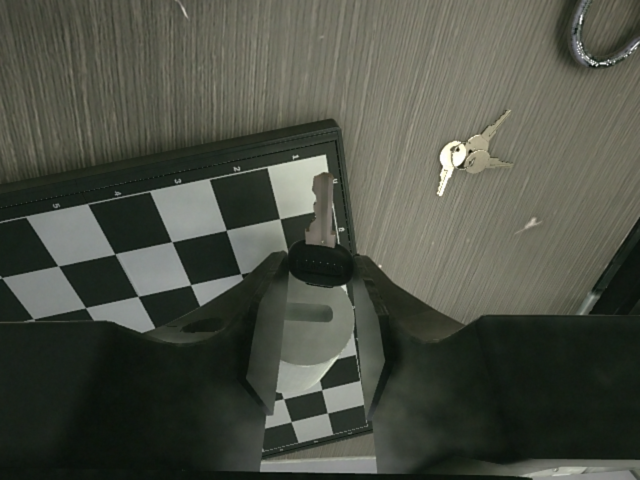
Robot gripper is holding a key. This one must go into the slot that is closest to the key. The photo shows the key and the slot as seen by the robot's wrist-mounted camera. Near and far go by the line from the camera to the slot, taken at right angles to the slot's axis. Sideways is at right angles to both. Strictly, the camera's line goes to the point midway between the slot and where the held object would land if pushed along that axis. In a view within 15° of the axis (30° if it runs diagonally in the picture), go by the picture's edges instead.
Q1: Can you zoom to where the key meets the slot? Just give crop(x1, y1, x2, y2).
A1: crop(210, 120, 440, 350)
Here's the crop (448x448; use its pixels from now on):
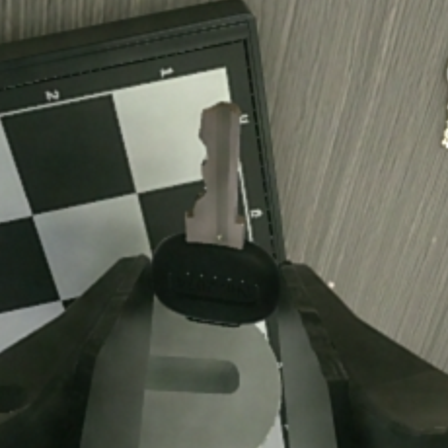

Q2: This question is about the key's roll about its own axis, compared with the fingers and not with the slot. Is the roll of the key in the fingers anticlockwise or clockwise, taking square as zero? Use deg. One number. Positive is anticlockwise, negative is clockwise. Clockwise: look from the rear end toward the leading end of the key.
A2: -9

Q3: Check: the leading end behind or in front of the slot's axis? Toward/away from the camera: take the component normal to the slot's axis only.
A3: behind

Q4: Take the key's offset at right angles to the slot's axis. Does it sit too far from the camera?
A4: Yes.

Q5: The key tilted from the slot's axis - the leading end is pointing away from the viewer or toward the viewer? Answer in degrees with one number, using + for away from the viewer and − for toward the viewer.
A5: 5

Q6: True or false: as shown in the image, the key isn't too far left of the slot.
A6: True

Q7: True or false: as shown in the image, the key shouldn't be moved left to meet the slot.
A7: False

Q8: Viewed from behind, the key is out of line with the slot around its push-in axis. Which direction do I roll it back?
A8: Counterclockwise

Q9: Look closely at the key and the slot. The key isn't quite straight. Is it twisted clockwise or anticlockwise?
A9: clockwise

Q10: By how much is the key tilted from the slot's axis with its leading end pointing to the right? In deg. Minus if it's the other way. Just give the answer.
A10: 12

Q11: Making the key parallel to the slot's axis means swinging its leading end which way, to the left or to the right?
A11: left

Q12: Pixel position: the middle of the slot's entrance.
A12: [181, 374]

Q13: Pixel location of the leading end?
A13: [215, 315]

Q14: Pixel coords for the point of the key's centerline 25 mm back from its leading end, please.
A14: [215, 251]

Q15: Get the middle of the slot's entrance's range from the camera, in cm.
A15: 18.5 cm

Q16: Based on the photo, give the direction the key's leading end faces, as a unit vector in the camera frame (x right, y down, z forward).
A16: [0.00, 0.59, 0.81]

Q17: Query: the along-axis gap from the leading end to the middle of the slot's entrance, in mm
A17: 30.4 mm

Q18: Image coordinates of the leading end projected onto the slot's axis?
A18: [207, 315]

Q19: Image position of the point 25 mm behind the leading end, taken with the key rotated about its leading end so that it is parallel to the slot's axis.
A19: [244, 252]

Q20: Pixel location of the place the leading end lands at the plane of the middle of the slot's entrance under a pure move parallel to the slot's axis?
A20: [188, 373]
